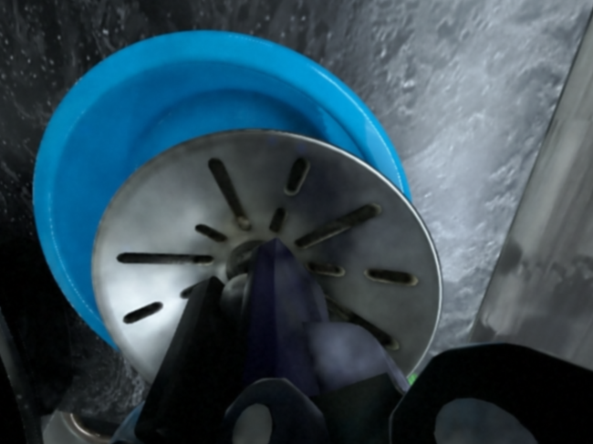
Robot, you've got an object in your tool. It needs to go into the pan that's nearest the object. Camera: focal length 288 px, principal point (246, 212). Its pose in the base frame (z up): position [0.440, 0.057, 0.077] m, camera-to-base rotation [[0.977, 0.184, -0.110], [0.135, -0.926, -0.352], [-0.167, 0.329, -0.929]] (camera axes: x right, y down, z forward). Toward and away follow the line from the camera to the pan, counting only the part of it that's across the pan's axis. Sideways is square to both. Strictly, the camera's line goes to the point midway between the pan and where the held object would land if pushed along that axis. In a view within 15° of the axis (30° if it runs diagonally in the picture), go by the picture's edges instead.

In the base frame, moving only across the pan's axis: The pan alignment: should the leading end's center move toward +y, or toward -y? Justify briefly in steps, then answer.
Move to the right ≈ -17.8 mm, along [0.97, -0.24, 0.00]
Move further from the camera ≈ 3.1 mm, along [-0.24, -0.97, 0.00]
y: -17.8 × -0.24 + 3.1 × -0.97 = 1.3 mm
Answer: +y

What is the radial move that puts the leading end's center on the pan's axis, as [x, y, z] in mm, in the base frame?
[-18.0, 1.2, 0.0]

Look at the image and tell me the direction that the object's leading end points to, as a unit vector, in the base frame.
[-0.03, -0.01, -1.00]

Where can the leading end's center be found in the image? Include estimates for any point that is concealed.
(260, 269)

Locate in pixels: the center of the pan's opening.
(204, 251)

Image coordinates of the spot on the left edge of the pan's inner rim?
(49, 182)

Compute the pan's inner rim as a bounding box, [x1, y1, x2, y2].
[49, 61, 389, 381]

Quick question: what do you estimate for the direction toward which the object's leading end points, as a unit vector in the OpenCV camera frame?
[0.14, -0.33, 0.93]

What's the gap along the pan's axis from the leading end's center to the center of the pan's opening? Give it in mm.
1.6 mm

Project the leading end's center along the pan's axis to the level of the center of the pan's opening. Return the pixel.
(261, 266)

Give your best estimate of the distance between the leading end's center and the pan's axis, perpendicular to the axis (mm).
18.1
